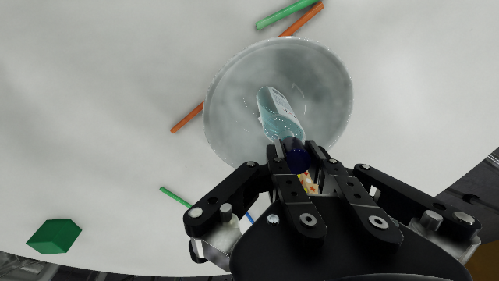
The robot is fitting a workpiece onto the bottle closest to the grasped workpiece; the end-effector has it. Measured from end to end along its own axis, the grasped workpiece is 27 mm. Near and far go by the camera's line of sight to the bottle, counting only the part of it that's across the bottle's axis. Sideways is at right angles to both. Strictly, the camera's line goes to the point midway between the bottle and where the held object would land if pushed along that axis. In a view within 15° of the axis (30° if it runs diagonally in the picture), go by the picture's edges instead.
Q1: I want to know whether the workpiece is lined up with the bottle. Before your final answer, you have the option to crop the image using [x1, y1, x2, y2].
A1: [250, 110, 350, 210]
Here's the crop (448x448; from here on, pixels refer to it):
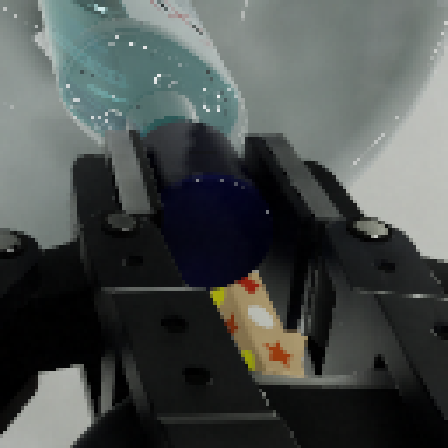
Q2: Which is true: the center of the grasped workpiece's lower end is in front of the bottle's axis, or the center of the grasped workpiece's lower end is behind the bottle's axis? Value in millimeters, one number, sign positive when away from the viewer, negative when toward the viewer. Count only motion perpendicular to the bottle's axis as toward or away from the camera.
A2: 4.4
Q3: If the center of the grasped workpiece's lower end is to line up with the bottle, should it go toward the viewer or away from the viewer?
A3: Toward
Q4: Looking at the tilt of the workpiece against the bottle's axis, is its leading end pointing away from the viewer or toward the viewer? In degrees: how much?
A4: 13 degrees away
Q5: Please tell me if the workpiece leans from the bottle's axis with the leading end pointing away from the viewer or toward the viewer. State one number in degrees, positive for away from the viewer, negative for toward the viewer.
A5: 13
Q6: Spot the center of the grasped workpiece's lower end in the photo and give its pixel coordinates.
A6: x=181, y=171
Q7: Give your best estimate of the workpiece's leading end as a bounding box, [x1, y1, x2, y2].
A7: [124, 119, 238, 221]
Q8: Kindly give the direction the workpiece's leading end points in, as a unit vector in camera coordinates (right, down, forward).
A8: [0.03, -0.40, 0.92]
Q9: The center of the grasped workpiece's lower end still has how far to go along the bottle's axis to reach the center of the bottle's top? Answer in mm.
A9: 13.5 mm
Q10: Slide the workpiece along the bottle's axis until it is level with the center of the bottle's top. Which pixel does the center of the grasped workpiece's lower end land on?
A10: x=166, y=134
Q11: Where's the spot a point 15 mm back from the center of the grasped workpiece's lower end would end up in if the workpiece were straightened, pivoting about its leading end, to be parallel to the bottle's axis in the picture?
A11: x=200, y=219
